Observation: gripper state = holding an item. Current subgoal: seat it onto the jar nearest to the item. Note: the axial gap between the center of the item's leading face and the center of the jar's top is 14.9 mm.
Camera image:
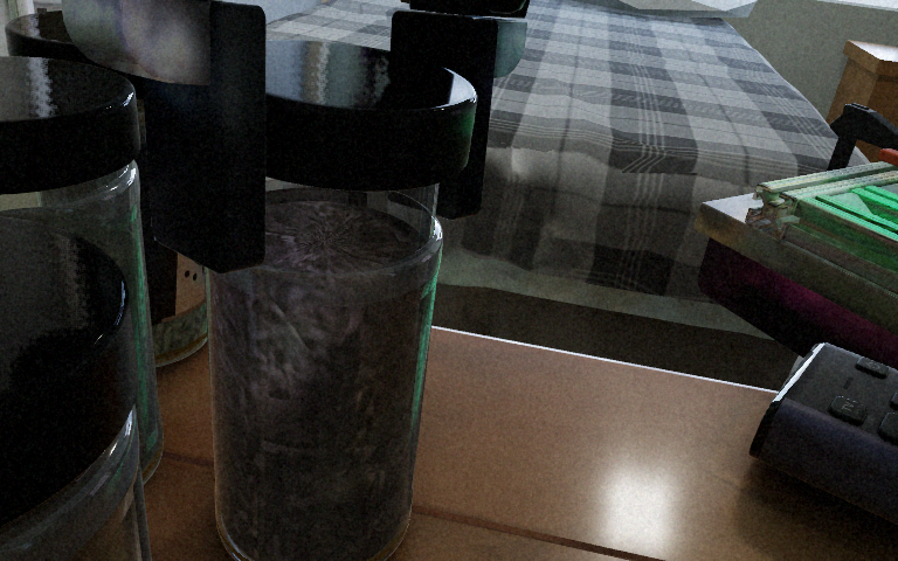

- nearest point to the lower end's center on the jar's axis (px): (328, 139)
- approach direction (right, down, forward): [-0.11, 0.87, 0.48]
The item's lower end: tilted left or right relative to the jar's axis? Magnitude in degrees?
left, 2.0°
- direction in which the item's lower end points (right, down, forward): [-0.15, 0.87, 0.47]
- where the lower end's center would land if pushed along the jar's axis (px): (335, 219)
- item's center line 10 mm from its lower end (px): (343, 83)
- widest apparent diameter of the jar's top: 243 px
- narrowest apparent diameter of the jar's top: 99 px
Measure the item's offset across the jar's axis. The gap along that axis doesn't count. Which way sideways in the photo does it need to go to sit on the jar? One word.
left
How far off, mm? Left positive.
-1.9 mm
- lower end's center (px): (338, 141)
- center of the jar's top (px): (325, 217)
